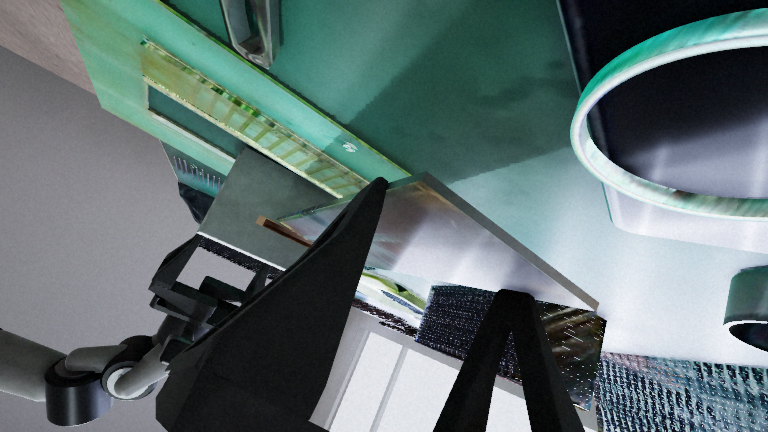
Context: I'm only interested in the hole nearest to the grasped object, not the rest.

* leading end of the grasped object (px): [311, 240]
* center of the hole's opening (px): [302, 240]
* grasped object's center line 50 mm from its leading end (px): [325, 240]
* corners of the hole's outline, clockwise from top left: [266, 218], [338, 253], [335, 260], [262, 225]
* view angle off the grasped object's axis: 12°
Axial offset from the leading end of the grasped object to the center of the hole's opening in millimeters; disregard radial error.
Hard to tell from this far: about 0 to 20 mm. A closer look would help.
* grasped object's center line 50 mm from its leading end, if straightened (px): [331, 239]
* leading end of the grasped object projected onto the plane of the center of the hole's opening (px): [308, 240]
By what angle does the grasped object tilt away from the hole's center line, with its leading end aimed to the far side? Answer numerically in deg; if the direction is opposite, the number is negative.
+5
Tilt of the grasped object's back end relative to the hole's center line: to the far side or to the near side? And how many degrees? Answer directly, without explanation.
near side, 5°
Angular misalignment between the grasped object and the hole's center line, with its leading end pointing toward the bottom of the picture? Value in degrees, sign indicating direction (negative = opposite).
-1
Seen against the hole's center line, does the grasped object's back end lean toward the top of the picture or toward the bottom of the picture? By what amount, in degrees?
down, 1°
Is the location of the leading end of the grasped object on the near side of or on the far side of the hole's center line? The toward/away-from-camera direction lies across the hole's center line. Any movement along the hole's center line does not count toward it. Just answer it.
far side
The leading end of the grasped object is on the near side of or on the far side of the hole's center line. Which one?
far side
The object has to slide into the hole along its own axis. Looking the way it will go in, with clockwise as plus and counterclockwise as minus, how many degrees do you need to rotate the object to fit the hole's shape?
-7°
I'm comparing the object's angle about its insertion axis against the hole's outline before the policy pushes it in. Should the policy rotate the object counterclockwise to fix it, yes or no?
Yes.
